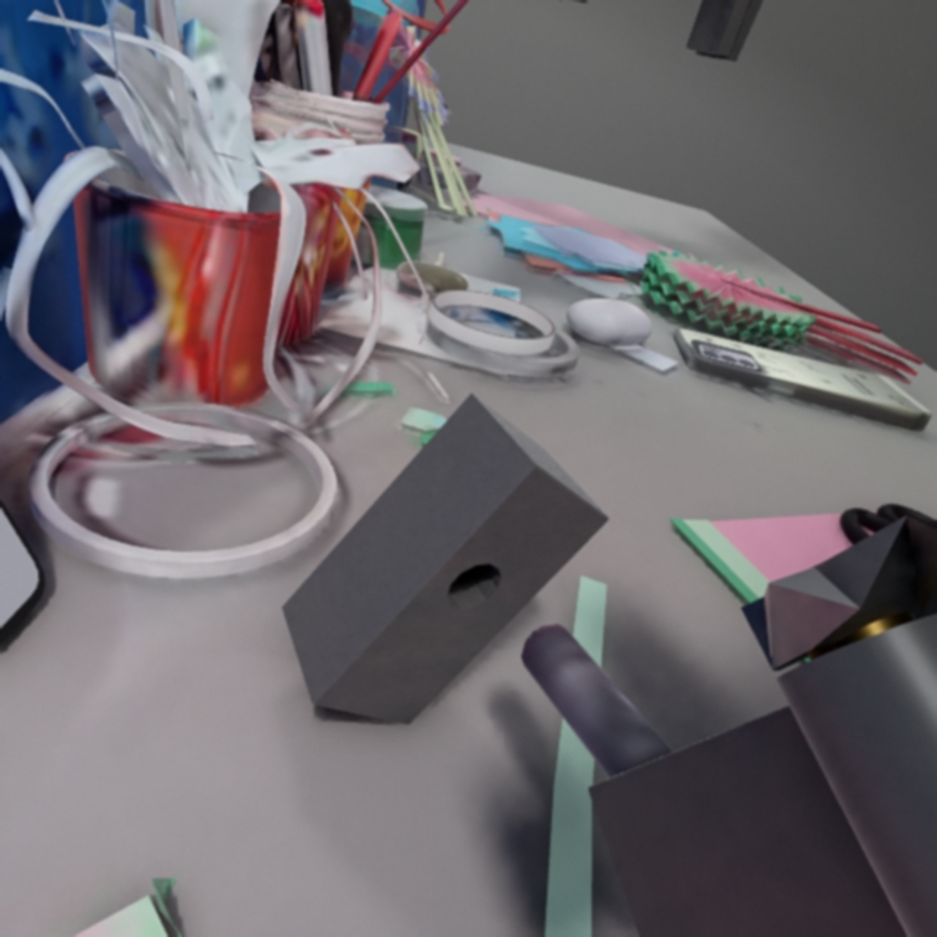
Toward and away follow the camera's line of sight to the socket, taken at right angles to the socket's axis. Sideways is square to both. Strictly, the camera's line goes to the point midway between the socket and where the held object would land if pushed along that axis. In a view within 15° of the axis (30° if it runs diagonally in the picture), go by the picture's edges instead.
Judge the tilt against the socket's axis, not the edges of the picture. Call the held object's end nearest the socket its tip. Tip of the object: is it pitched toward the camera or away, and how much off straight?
Away, 6°
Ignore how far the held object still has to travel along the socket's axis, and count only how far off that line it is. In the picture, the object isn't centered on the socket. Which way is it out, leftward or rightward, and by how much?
Rightward, 5.4 mm
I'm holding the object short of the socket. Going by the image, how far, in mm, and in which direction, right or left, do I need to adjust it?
5.4 mm, left
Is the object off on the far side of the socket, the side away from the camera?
Yes
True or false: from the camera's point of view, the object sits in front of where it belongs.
False
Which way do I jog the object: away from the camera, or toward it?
toward
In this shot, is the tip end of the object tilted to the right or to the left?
It's tilted to the left.
